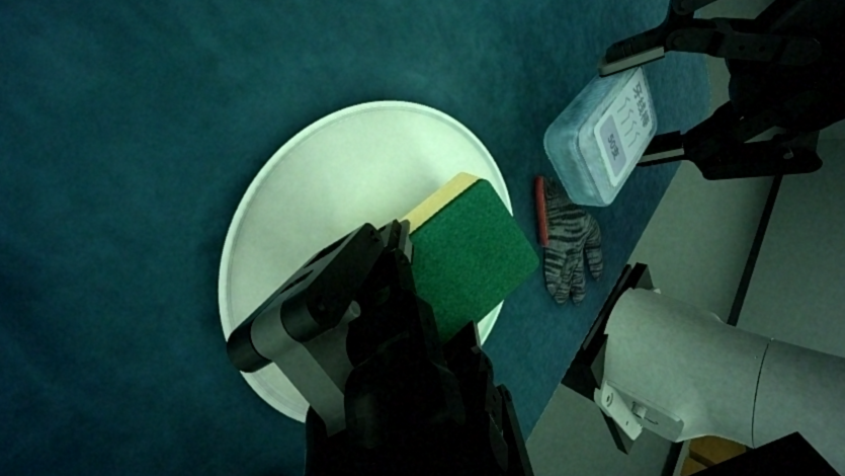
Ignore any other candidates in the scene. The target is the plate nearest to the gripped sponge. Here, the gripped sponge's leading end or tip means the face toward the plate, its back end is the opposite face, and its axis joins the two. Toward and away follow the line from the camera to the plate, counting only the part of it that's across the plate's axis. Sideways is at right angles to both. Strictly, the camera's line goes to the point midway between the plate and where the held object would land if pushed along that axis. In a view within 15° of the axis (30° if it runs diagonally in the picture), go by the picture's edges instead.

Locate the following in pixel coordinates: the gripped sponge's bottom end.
(424,265)

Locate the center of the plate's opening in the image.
(409,262)

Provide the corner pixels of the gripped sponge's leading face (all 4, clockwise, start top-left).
(312,287), (463,168), (514,247), (386,362)

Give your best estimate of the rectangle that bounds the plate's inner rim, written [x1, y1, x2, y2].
[228, 106, 512, 423]

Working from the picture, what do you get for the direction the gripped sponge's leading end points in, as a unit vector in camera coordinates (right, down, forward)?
[-0.38, -0.17, 0.91]

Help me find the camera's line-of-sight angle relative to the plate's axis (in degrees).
35

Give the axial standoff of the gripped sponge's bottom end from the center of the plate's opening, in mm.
18

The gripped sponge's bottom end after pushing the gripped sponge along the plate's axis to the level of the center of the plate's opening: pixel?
(408,259)

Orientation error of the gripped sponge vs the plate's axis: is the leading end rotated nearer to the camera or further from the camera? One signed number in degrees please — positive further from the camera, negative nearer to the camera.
13

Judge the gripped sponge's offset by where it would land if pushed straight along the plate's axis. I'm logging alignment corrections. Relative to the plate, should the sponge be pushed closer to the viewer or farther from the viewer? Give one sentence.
It should be pushed farther from the viewer.

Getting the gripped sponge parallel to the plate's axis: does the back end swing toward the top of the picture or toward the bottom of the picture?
Up

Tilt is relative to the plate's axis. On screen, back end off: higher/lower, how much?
Lower, 12°

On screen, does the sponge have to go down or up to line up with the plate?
Down
